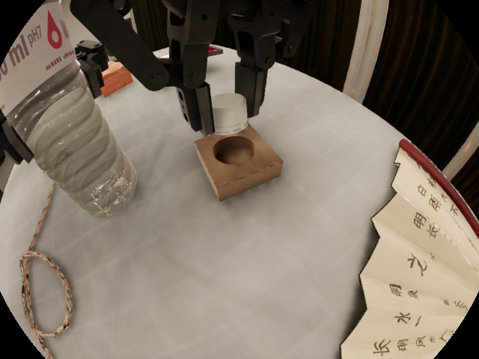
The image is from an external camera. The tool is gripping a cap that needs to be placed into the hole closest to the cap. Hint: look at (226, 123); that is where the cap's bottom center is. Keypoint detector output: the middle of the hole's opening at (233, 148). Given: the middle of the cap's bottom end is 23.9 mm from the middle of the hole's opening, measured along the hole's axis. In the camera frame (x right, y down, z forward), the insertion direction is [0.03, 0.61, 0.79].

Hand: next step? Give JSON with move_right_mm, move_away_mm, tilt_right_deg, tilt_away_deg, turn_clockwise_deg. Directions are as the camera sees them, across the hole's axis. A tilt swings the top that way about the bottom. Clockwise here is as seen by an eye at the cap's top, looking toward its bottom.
{"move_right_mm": 3.7, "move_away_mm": -2.7, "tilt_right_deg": 2, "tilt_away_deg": -5, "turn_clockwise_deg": 0}
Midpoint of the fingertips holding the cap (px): (225, 111)
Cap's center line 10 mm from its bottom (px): (225, 111)
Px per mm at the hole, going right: 1.2
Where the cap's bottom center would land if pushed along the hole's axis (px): (229, 147)
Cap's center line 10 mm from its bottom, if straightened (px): (225, 111)
